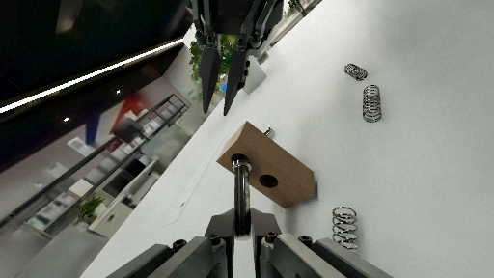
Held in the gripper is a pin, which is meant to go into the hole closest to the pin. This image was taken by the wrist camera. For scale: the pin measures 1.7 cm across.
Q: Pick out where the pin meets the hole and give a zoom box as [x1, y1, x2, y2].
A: [170, 130, 290, 250]
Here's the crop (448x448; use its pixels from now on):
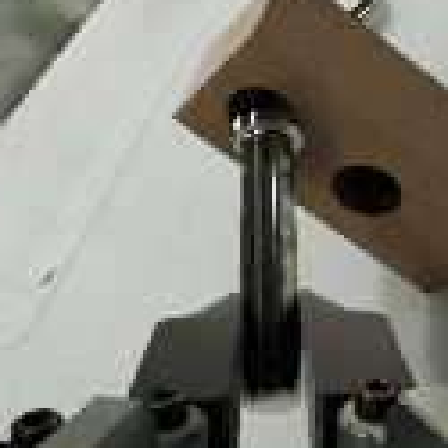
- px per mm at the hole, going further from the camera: 2.9
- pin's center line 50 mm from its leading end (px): (270,357)
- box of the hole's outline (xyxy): [226, 87, 299, 144]
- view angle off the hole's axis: 46°
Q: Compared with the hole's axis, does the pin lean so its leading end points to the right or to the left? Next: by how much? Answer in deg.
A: left, 18°
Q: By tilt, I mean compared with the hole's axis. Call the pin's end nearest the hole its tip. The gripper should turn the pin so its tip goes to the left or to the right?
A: So the tip goes to the right.
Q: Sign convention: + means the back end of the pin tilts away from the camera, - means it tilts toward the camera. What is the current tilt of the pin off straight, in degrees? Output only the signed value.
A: +7
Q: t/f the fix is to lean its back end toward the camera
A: true
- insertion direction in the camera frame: [0.24, -0.59, 0.77]
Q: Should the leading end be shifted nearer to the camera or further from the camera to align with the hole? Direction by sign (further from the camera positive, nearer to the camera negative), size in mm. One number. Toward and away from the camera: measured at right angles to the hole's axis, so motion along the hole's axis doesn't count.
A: +1.1
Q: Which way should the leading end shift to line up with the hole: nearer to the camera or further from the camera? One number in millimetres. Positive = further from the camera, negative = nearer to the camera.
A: +1.1
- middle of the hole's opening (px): (262,116)
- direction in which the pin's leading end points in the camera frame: [-0.03, -0.75, 0.66]
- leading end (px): (266,129)
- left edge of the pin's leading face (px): (230,125)
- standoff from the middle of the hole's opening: 4.3 mm
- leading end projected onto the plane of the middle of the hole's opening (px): (271,116)
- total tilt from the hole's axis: 20°
